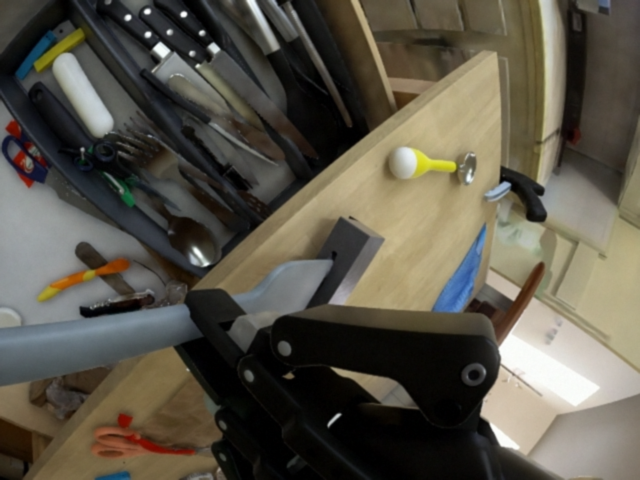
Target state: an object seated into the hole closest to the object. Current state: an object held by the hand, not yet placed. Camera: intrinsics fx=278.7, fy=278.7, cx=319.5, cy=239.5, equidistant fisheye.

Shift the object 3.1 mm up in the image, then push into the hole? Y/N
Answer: No. Swing the object's back end 2 degrees up in the image and 2 degrees away from the camera, pivoting on its leading end. Then make that move, and guide it straight in.
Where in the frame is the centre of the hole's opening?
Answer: (316, 284)
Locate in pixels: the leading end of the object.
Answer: (316, 288)
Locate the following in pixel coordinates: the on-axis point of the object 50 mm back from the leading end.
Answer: (278, 299)
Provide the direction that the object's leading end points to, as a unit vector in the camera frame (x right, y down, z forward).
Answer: [0.45, 0.02, 0.89]
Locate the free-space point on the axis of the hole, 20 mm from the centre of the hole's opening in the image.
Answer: (302, 287)
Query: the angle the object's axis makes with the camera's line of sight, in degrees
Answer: 29 degrees
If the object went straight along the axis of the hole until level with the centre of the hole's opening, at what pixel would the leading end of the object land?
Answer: (317, 288)
